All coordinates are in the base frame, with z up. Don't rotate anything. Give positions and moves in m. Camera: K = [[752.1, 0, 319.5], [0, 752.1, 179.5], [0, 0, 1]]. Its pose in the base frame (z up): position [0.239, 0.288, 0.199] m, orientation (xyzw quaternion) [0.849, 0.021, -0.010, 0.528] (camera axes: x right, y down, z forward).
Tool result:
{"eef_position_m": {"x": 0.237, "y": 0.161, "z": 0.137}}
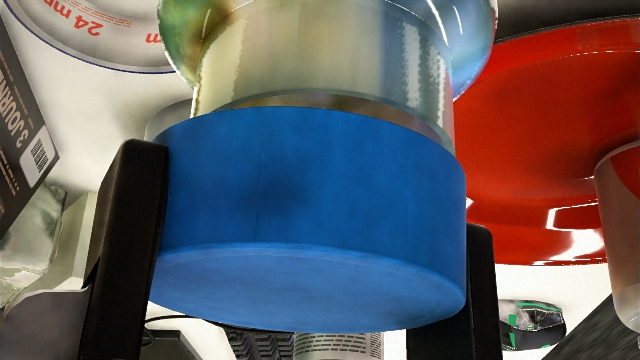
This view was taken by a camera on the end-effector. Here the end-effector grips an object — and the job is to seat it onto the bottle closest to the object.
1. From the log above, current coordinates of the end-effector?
{"x": 0.237, "y": 0.161, "z": 0.137}
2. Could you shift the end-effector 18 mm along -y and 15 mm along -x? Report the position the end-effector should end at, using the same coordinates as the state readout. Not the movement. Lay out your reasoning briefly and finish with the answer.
Now at {"x": 0.237, "y": 0.161, "z": 0.137}
Move by {"x": -0.015, "y": -0.018, "z": 0.000}
x: 0.237 - 0.015 = 0.222
y: 0.161 - 0.018 = 0.143
z: 0.137 + 0.000 = 0.137
=> {"x": 0.222, "y": 0.143, "z": 0.137}
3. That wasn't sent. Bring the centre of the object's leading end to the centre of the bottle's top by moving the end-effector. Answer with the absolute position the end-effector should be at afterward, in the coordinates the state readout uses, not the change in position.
{"x": 0.240, "y": 0.157, "z": 0.130}
